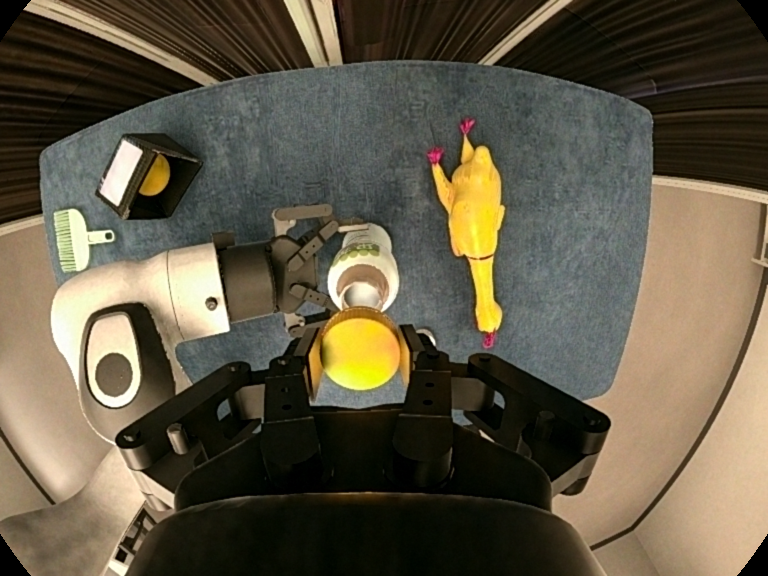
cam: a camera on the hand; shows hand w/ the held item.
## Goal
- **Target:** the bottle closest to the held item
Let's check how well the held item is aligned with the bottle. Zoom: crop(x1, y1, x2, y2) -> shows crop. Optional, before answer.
crop(270, 240, 460, 430)
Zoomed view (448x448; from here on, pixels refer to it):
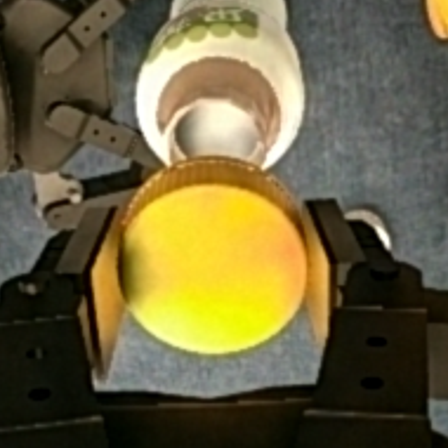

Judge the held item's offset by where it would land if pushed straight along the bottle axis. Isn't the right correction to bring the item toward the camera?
No

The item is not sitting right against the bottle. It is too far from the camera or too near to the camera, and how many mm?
Too near to the camera, by 9 mm.

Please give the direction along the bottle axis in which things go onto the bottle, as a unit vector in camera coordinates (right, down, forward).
[-0.05, -0.32, 0.94]

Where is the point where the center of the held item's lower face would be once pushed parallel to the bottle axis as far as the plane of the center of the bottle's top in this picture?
(217, 122)

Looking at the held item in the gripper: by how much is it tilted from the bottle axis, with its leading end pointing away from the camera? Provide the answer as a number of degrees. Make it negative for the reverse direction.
3

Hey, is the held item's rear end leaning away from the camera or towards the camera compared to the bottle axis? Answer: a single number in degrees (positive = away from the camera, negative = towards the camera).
-3

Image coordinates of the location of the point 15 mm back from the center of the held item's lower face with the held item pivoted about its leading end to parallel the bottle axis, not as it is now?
(212, 274)

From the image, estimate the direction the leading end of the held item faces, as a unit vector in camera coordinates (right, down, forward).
[-0.06, -0.27, 0.96]

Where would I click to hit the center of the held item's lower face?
(213, 239)

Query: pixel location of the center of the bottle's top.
(215, 147)

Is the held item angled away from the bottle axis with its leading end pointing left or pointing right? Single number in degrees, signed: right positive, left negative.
0

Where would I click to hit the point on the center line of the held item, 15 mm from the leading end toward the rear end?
(212, 271)

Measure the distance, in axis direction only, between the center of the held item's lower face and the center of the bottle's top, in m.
0.076 m
